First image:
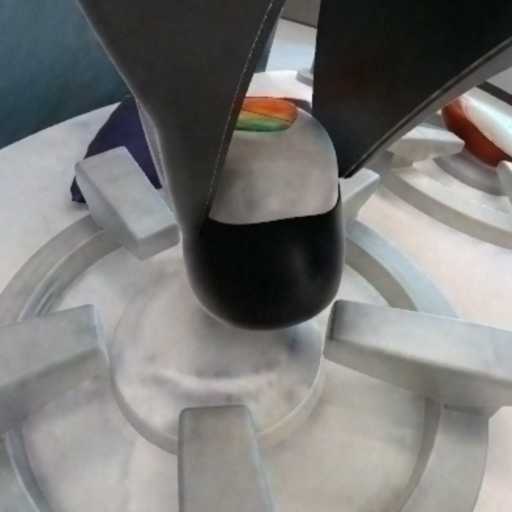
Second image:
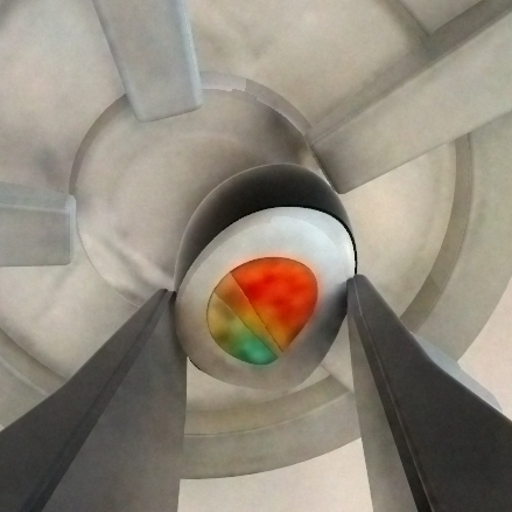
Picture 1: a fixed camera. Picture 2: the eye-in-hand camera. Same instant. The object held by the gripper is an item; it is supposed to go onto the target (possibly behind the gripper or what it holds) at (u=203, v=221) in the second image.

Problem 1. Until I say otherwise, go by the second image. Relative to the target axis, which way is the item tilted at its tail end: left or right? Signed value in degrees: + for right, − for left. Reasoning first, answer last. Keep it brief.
Leading end at (262, 254)
20 mm back along its center line: (270, 299)
If it were straight, that would be at (275, 310)
The difference has a component of 3.0 px left
At about 6.57 px/mm, that's 3.0 / 6.57 = 0.5 mm
Its tail end leans asin(0.5 / 20) = 1° that way, so its leading end points right
Answer: -1

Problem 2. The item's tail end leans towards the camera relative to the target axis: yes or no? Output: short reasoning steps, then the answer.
If it were straight, the item would be seen about 26° from end-on
It's seen about 20° from end-on
Its tail end leans 26 - 20 = 6° towards the camera, so its leading end points away from the camera
Answer: yes

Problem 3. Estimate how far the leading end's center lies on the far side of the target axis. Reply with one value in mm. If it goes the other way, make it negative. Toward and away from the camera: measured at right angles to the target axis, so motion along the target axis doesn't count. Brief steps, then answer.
The second image: leading end at (262, 254), target at (203, 221)
The first image: leading end at (261, 267), target at (214, 324)
Let g be the gap along the axis, d the offset away from the second image's camera, and s the offset to the right in the second image
s ≈ 9.6 mm
In the second image it looks 6.6 mm out along the axis: 0.39 g + 0.92 d - 0.07 s = 6.6
In the first image it looks 10.2 mm out along the axis: 0.64 g - 0.68 d + 0.35 s = 10.2
Solving: g = 13.2 mm, d = 2.3 mm
Answer: 2.3

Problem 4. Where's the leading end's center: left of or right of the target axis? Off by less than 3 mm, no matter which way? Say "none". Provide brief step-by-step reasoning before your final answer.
Leading end at (262, 254), target at (203, 221)
Gap along the axis ≈ 13.2 mm
Pushed straight on, it lands at (256, 224)
Its miss has a component of 51.6 px right
Scale that way ≈ 5.37 px/mm
Offset = 51.6 / 5.37 = 9.6 mm
Answer: right
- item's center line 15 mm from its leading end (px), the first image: (264, 198)
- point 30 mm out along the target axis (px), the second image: (209, 296)
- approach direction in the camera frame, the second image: [-0.07, -0.44, 0.90]
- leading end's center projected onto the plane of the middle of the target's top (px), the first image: (257, 313)

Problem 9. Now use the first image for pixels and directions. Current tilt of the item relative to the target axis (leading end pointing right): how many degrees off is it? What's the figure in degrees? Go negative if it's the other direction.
4
